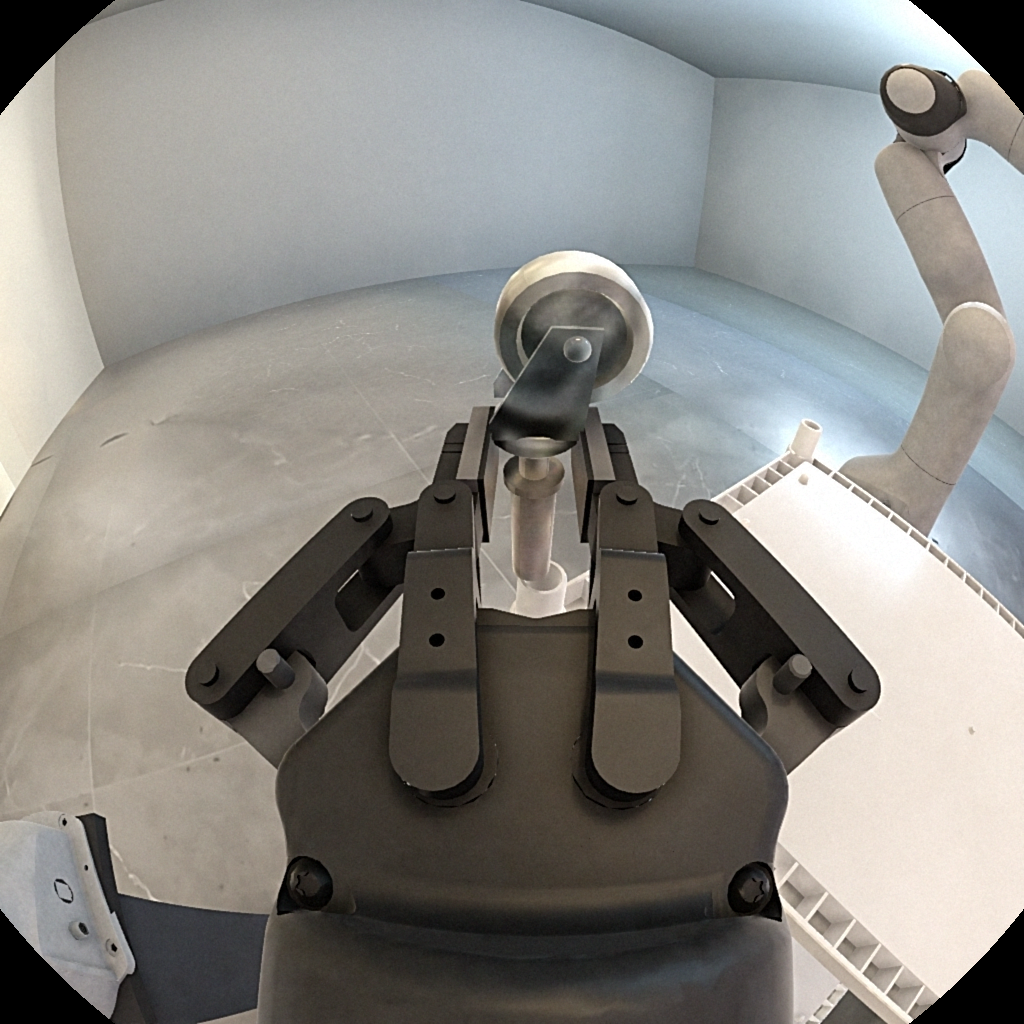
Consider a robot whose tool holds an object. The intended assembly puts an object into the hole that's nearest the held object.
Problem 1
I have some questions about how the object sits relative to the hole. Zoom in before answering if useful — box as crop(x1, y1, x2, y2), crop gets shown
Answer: crop(450, 460, 610, 620)
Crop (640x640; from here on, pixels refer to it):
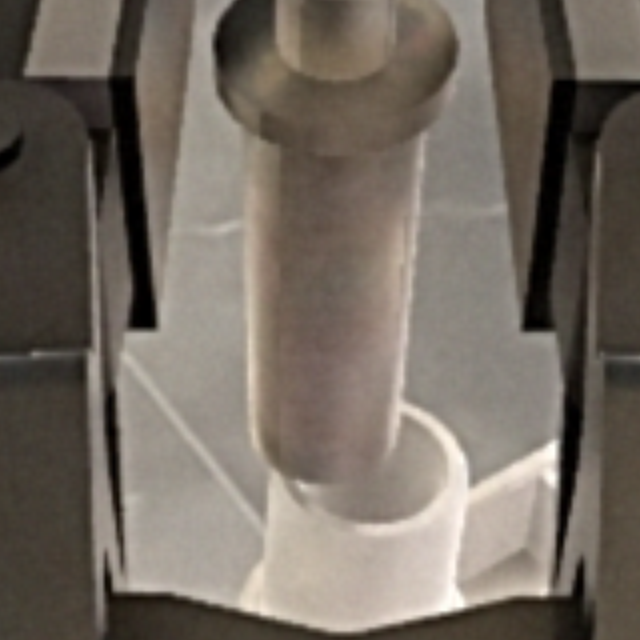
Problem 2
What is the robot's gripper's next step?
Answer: Swing the object's top 7 degrees away from the camera, pivoting on its lower end. Shift the object 5.0 mm right and 0.7 mm away from the camera. Then slide it straight in.
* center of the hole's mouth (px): x=371, y=463
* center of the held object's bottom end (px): x=323, y=438
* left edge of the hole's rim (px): x=295, y=455
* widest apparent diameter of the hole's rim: 150 px
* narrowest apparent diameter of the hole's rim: 112 px
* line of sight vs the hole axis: 41 degrees
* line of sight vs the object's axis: 35 degrees
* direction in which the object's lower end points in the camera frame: [0.00, 0.67, 0.74]
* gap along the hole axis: 3.8 mm
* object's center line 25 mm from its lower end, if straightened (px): x=340, y=253
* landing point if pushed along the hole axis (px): x=321, y=463
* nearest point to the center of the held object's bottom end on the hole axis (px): x=374, y=438
